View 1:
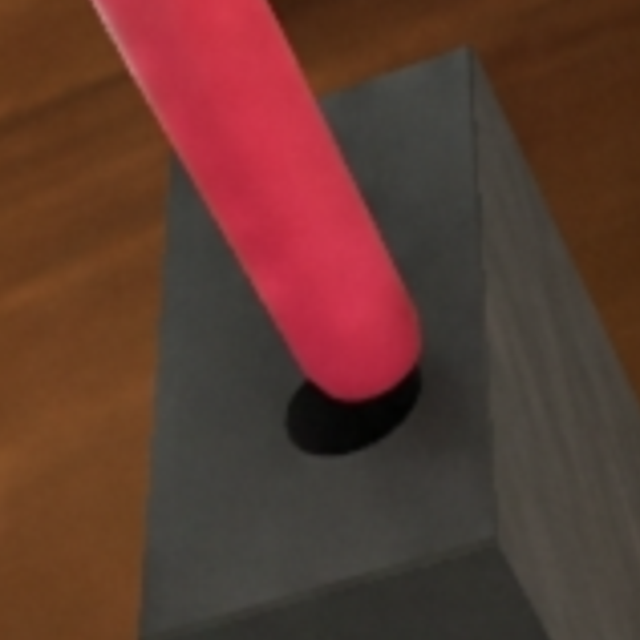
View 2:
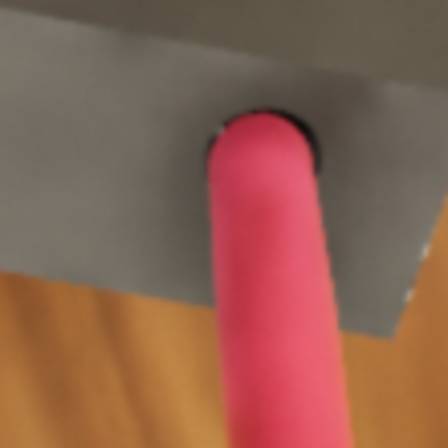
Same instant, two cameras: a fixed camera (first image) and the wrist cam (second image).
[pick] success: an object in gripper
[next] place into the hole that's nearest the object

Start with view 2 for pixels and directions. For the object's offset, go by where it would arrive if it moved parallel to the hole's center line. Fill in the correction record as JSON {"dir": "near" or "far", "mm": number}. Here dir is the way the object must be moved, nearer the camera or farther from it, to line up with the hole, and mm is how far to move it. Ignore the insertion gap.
{"dir": "far", "mm": 2.4}
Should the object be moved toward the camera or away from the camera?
away from the camera
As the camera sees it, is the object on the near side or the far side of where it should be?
the near side
